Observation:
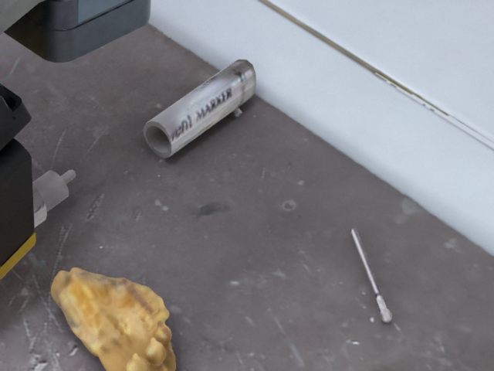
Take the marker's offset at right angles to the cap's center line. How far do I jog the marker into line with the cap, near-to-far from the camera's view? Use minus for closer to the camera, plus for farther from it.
+3.4 mm

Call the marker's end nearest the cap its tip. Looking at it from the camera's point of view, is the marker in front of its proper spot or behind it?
front

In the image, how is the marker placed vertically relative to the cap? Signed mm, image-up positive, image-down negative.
+7.3 mm

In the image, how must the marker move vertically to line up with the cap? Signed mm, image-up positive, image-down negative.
-7.3 mm
